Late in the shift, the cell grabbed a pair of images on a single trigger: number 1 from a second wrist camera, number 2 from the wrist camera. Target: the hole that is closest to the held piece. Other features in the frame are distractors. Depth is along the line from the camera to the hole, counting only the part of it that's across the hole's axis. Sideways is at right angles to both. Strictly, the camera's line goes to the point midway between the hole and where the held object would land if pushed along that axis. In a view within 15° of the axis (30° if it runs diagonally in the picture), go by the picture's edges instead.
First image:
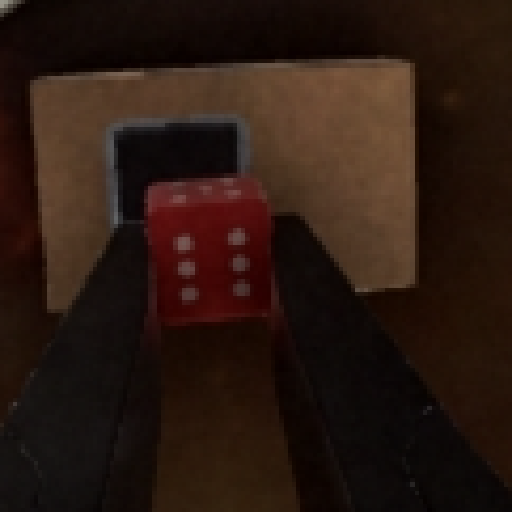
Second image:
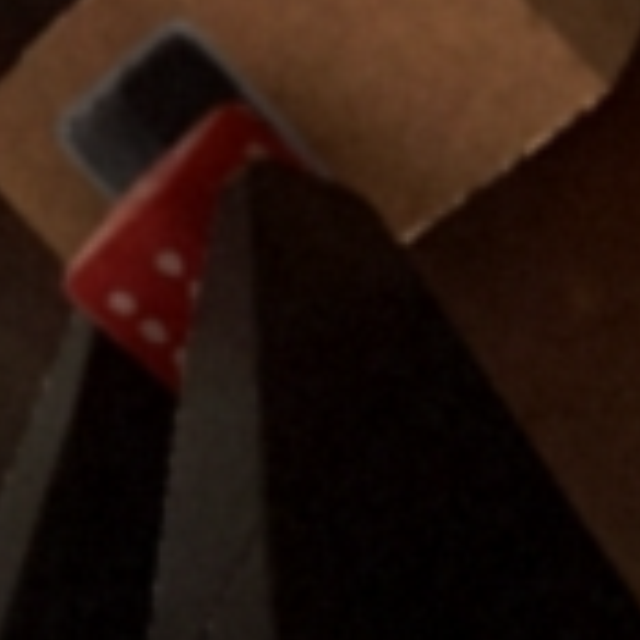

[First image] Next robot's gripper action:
Tilt the held piece's back end 5° toward the top of the picture, pivoting on its leading end. Twist it 2° clockwise, as seen from its back end. Move the held piece 3.3 mm to the left and 5.0 mm toward the top of the picture. Then guide it straight in.
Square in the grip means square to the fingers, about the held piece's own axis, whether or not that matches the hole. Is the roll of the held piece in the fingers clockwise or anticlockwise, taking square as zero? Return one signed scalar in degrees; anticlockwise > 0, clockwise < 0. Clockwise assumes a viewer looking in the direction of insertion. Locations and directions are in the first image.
+2
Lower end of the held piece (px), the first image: (206, 231)
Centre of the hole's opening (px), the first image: (179, 189)
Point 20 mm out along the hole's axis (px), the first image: (183, 220)
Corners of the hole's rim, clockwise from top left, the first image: (109, 128), (241, 120), (248, 250), (118, 258)
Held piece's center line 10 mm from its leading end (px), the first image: (211, 255)
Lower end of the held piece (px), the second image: (251, 201)
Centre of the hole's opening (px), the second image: (190, 159)
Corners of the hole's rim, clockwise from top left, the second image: (57, 131), (180, 22), (333, 187), (200, 285)
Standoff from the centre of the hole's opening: 1.7 mm
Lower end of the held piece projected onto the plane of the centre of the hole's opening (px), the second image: (261, 190)
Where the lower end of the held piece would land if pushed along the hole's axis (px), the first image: (205, 228)
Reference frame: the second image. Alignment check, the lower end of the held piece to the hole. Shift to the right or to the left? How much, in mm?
Left, 5.5 mm
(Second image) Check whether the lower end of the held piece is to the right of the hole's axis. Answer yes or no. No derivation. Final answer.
Yes
